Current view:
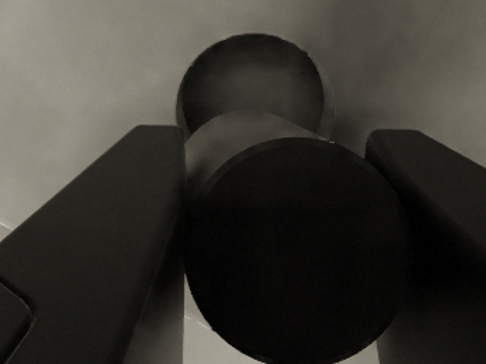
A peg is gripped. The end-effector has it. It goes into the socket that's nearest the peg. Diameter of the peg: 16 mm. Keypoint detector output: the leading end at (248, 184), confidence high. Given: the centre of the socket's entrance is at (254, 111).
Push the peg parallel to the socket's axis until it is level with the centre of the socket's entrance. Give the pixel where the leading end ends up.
(247, 182)
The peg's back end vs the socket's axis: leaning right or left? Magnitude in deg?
3° right
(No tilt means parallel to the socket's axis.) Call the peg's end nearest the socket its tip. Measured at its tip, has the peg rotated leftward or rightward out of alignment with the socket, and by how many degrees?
Leftward, 3°
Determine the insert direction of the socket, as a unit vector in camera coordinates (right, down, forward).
[0.10, 0.00, 1.00]
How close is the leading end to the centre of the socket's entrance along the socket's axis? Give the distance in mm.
Hard to tell from nearly end-on: probably 0 to 6 mm. A side view would settle it.
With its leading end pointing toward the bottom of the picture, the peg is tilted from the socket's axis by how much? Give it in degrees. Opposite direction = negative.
+4
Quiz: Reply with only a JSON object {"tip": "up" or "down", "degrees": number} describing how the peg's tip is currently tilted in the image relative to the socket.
{"tip": "down", "degrees": 4}
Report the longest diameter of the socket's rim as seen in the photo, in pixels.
156
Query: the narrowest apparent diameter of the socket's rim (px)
153
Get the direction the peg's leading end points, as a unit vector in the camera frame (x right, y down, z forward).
[0.04, 0.07, 1.00]
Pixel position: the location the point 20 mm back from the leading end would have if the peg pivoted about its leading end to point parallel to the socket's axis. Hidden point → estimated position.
(250, 219)
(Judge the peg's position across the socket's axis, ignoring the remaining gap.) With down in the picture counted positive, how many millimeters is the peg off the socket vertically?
8 mm
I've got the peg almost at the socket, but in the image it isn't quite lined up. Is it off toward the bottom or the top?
bottom
